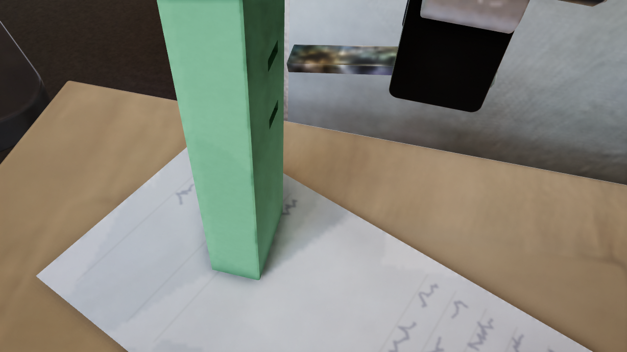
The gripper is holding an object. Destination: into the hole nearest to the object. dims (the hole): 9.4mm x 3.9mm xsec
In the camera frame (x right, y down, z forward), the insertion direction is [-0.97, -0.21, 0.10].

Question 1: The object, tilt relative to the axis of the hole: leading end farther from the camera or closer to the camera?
farther

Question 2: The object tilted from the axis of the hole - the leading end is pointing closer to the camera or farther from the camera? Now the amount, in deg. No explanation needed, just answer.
7° farther

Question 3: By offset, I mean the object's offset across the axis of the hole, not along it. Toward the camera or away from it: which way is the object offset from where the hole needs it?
Away

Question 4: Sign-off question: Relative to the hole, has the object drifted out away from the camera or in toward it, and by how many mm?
Out away from the camera, 6 mm

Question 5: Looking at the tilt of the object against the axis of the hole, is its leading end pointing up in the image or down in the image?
down

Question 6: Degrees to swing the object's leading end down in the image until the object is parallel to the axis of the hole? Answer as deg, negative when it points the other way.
-8

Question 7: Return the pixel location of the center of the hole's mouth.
(273, 55)

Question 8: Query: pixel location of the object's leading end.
(291, 58)

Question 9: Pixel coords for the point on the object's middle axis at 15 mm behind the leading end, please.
(344, 59)

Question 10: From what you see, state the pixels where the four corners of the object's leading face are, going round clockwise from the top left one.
(293, 44), (295, 53), (288, 72), (286, 63)

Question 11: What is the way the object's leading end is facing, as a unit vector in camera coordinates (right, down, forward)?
[-0.97, -0.08, 0.25]

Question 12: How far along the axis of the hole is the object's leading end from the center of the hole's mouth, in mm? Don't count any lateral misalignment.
4 mm

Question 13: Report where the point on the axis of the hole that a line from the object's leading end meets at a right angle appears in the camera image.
(286, 58)

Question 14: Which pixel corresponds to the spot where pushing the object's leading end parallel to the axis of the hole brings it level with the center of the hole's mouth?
(277, 55)
